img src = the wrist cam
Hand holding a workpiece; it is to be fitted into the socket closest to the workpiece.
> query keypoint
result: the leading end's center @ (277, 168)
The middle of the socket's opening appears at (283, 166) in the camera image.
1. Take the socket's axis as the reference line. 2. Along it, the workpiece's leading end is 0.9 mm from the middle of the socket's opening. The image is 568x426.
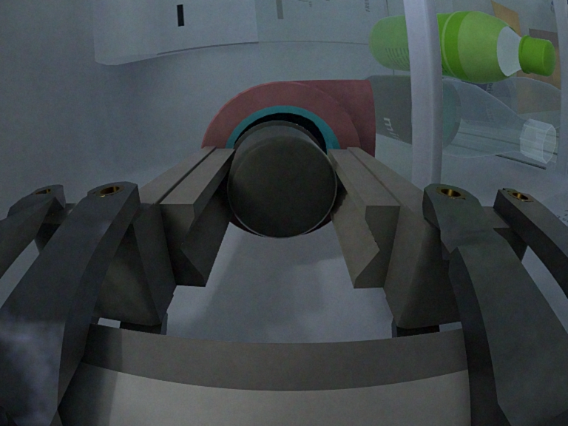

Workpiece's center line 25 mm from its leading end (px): (283, 191)
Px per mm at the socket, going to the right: 2.5
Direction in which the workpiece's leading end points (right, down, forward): [-0.09, -0.42, 0.90]
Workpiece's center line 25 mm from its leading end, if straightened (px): (282, 191)
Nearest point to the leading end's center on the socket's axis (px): (283, 166)
